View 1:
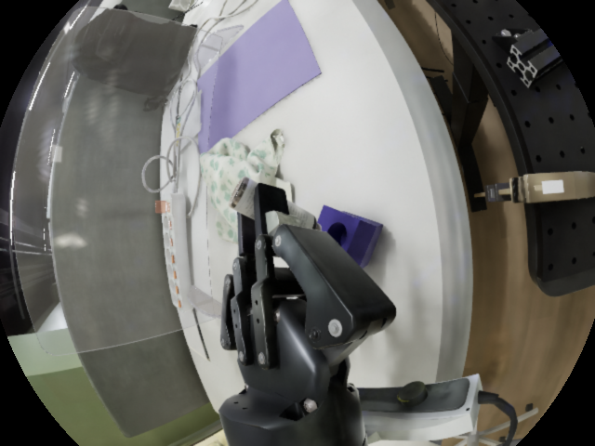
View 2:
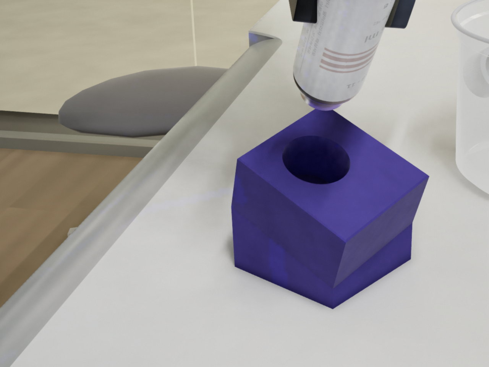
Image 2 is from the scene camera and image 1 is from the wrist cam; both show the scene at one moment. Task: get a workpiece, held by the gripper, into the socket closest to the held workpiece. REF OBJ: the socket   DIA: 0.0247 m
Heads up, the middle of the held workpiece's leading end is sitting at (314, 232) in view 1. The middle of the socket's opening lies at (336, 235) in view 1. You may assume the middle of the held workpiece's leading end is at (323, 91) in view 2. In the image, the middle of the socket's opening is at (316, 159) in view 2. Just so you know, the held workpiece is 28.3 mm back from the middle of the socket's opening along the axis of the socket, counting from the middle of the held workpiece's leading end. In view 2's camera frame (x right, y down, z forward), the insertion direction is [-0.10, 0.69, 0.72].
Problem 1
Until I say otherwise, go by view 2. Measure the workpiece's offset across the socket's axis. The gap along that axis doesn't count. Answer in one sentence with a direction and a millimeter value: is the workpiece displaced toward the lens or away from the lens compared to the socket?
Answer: It is displaced 3.6 mm away from the lens.
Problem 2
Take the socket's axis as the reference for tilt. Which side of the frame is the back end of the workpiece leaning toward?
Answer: Right
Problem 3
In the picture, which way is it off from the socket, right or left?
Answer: left
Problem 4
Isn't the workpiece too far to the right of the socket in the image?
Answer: No
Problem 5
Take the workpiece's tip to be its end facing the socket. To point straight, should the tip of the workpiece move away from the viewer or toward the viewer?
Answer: toward
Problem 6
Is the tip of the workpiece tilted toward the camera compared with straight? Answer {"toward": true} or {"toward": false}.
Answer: {"toward": false}
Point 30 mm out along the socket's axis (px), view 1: (310, 228)
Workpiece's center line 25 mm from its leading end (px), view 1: (289, 219)
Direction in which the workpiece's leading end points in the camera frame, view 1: [0.79, 0.42, 0.44]
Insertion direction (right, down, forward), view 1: [0.79, 0.22, 0.58]
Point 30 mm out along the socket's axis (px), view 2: (330, 95)
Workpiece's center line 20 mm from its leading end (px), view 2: (334, 54)
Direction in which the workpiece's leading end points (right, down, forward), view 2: [-0.10, 0.49, 0.87]
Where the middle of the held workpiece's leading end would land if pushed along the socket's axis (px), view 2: (310, 150)
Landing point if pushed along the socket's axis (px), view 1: (338, 239)
